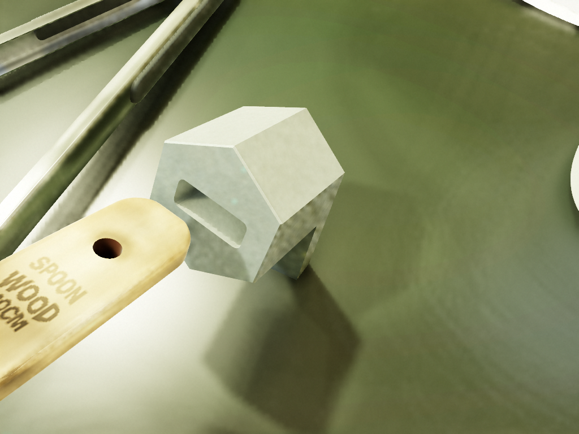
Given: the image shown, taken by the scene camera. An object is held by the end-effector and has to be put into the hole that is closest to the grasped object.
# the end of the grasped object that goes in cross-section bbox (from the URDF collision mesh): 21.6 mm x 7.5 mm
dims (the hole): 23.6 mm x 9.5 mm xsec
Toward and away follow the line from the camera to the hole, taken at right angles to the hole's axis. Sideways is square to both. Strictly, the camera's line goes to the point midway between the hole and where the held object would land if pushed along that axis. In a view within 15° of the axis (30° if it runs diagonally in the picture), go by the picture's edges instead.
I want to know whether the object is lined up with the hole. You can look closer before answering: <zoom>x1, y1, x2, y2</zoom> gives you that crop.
<zoom>20, 70, 350, 400</zoom>
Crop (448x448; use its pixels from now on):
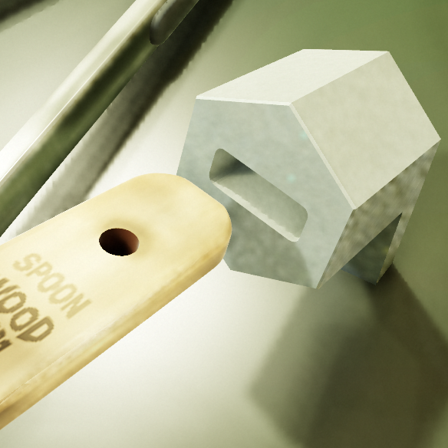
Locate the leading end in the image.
(203, 203)
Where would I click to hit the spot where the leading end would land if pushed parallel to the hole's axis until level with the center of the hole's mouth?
(246, 177)
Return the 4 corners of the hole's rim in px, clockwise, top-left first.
(217, 144), (310, 211), (296, 245), (207, 180)
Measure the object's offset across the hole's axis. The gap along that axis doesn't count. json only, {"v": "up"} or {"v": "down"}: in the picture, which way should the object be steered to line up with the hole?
{"v": "down"}
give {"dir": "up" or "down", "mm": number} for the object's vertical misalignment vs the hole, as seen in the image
{"dir": "up", "mm": 4.1}
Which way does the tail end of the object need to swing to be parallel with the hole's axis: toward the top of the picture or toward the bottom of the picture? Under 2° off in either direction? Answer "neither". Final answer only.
neither
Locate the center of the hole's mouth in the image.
(256, 195)
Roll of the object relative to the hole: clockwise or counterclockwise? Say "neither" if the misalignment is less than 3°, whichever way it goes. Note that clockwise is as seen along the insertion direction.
neither
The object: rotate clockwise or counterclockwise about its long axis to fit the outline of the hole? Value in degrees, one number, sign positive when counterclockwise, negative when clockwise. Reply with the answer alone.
0
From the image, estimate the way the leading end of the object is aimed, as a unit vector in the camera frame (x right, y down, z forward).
[0.48, -0.41, 0.78]
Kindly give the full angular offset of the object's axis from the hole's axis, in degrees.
1°
